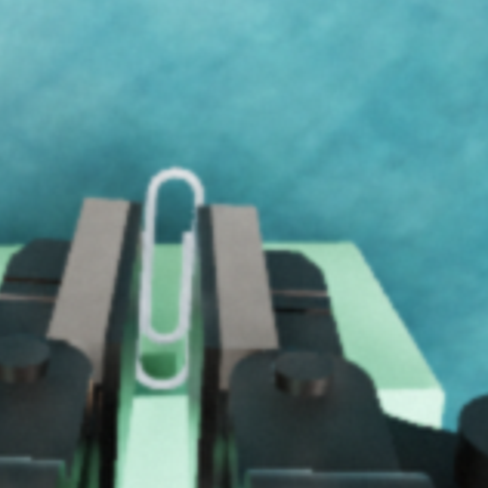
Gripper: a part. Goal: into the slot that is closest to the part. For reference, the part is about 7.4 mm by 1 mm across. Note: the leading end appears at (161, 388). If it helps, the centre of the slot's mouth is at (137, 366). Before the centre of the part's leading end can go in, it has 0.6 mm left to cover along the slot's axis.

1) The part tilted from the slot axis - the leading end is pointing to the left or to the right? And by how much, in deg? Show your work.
Leading end at (161, 388)
20 mm back along its center line: (169, 233)
If it were straight, that would be at (170, 232)
The difference has a component of 1.8 px to the left
At about 8.76 px/mm, that's 1.8 / 8.76 = 0.2 mm
Its tail end leans asin(0.2 / 20) = 1° that way, so its leading end points to the right
=> Right, 1 degree

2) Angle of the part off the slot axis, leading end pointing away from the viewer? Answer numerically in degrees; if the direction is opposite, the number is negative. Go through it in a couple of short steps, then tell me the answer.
Leading end at (161, 388)
20 mm back along its center line: (169, 233)
If it were straight, that would be at (170, 232)
The difference has a component of 0.7 px toward the viewer
At about 3.71 px/mm, that's 0.7 / 3.71 = 0.2 mm
Its tail end leans asin(0.2 / 20) = 1° that way, so its leading end points away from the viewer
=> +1

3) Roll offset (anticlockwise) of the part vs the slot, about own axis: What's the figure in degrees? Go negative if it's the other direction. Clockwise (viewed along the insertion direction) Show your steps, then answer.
Across its leading end, its midline runs from (136, 387) to (185, 389)
Matched to the slot, that would run from (136, 389) to (185, 387)
So it's rolled about 8° clockwise
=> -8

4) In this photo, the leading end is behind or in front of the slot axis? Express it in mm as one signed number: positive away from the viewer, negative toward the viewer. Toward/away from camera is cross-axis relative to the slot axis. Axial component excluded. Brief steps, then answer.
Leading end at (161, 388), slot at (137, 366)
Gap along the axis ≈ 0.6 mm
Pushed straight in, it lands at (160, 393)
Its miss has a component of 26.0 px toward the viewer
Scale that way ≈ 4.39 px/mm
Offset = 26.0 / 4.39 = 5.9 mm
=> -5.9

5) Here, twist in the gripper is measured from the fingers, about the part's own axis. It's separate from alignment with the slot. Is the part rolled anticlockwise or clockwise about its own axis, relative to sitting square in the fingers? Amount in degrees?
Anticlockwise, 1 degree

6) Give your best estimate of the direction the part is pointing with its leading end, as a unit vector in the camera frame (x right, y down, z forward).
[-0.06, 0.96, 0.27]
